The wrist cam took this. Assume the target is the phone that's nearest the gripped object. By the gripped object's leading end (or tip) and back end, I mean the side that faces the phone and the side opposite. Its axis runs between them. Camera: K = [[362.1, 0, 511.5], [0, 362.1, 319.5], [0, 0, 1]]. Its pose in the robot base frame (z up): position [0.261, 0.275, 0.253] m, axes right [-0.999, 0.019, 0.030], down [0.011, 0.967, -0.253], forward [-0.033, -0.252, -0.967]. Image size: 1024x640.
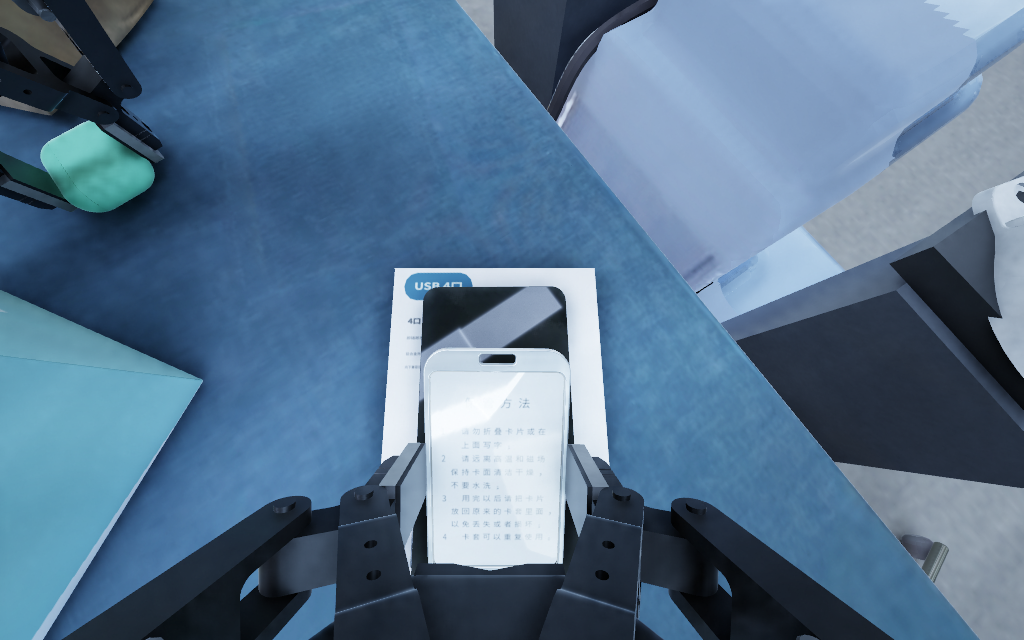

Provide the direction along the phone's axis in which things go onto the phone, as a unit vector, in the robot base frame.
[0.00, 0.00, -1.00]

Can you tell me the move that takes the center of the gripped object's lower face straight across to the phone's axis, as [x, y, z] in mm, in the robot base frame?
[0.5, -0.6, 0.0]

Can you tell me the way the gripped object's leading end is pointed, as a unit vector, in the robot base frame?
[-0.02, -0.40, -0.92]

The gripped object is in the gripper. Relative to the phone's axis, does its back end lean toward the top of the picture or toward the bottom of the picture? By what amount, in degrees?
23.7° down

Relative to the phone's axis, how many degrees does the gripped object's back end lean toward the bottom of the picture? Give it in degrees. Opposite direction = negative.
23.7

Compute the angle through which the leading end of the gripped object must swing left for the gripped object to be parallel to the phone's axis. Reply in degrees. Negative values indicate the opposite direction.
0.5

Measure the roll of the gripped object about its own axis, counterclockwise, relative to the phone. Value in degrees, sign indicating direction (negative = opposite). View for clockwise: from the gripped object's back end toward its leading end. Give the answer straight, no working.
-1.4

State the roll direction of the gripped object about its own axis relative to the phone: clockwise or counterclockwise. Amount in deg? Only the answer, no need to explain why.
1.4° clockwise

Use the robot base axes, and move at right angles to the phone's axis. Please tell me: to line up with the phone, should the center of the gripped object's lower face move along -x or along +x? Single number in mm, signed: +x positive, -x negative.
1

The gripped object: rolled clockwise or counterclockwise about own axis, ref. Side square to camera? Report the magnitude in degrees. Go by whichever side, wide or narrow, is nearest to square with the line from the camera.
1.9° counterclockwise
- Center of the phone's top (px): (496, 455)
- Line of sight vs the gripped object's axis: 30.5°
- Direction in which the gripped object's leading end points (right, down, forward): [-0.02, -0.16, 0.99]
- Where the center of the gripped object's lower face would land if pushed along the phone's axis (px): (497, 456)
